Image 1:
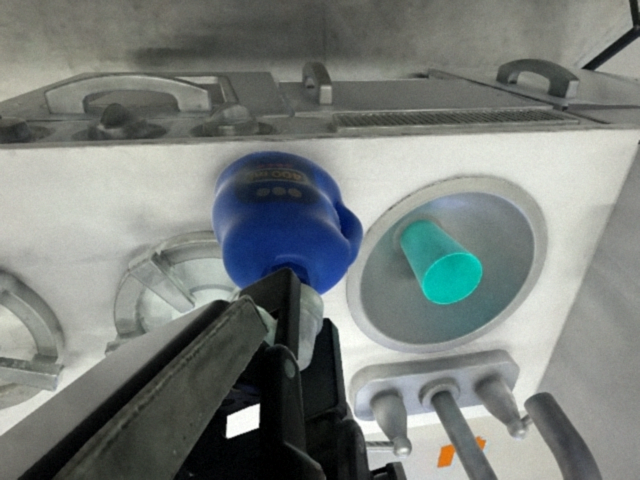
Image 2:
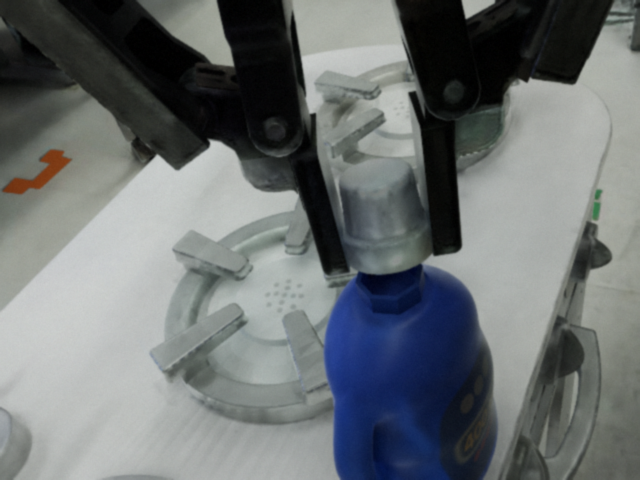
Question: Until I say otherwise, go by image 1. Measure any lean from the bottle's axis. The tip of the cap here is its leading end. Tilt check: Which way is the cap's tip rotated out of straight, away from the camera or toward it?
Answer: The tip is rotated 6° toward the camera.
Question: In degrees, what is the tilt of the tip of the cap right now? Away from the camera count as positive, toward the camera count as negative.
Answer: -6°
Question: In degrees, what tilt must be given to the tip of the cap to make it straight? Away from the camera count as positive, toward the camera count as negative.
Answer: +6°
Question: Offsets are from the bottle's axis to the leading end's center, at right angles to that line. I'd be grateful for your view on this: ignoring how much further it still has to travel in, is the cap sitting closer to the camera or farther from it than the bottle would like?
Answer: closer
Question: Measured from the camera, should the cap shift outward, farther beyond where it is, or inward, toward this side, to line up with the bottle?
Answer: Outward
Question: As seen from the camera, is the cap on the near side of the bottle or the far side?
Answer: near
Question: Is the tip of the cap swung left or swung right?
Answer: It's swung right.
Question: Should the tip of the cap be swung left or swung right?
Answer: It should be swung left.
